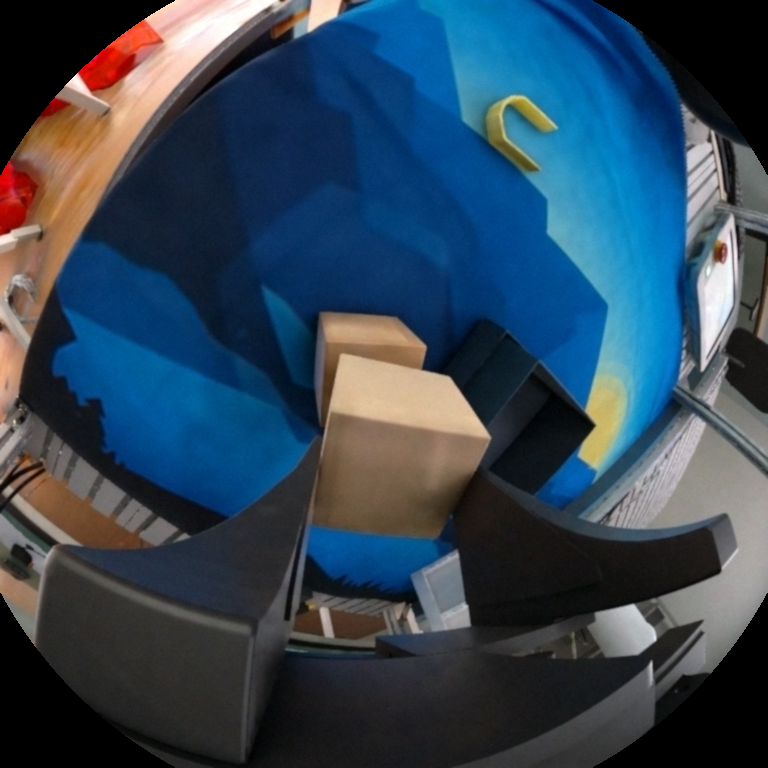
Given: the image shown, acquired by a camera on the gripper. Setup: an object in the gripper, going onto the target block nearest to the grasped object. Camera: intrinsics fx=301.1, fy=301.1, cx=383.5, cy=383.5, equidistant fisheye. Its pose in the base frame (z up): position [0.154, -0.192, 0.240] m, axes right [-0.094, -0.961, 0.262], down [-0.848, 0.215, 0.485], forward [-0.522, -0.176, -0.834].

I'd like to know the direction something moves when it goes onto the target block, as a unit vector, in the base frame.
[0.00, 0.00, -1.00]
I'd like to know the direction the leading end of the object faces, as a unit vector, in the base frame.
[-0.13, -0.17, -0.98]
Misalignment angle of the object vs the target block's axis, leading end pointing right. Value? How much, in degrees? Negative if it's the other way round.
8
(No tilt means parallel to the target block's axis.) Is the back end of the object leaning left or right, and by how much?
Left, 8°
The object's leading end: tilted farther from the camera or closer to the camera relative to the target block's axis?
farther
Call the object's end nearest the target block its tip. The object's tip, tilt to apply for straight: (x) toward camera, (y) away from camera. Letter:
x
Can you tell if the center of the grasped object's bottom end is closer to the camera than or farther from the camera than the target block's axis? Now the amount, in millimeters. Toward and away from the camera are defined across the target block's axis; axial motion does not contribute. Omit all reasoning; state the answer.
4 mm farther
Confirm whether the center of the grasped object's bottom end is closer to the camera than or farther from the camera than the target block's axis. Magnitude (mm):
4 mm farther
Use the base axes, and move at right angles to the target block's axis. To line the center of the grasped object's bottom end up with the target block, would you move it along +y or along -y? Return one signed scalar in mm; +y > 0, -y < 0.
1
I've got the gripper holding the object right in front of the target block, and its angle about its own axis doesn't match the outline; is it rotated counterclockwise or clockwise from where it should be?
It's rotated 6° clockwise from where it should be.
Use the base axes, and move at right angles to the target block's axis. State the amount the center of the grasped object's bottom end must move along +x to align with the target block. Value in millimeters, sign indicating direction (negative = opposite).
4
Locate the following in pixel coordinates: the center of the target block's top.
[371, 388]
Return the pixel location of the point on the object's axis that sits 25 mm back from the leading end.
[387, 440]
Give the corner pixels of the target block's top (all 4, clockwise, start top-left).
[326, 340], [427, 346], [408, 425], [319, 428]
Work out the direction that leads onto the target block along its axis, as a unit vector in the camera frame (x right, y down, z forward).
[-0.26, -0.49, 0.83]
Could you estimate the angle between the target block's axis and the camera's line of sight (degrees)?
33
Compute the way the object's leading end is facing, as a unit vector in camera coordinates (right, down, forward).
[-0.08, -0.40, 0.91]
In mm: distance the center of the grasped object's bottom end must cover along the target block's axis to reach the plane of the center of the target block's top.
23 mm
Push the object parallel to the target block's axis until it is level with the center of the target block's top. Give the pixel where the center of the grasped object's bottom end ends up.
[373, 393]
